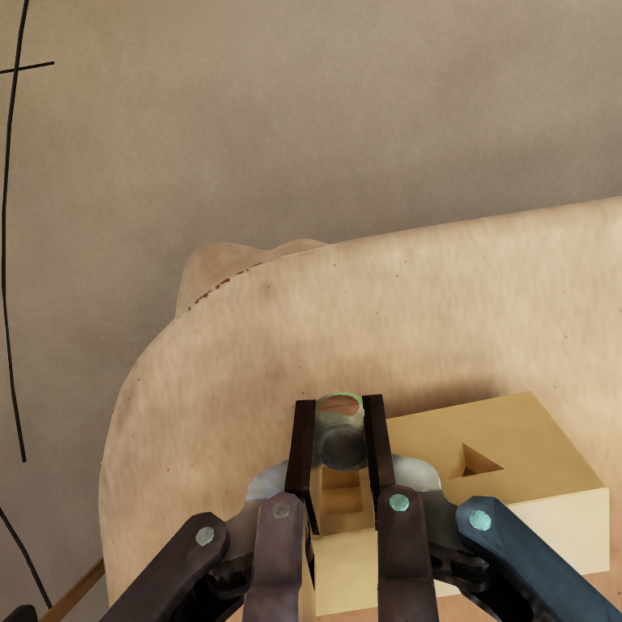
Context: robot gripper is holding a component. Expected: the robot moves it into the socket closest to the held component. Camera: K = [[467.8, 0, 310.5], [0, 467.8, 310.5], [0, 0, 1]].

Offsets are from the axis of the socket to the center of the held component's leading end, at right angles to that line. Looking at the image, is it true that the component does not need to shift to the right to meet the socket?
Yes

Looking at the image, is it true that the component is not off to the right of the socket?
No

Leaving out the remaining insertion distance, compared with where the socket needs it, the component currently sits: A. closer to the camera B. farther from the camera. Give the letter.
A
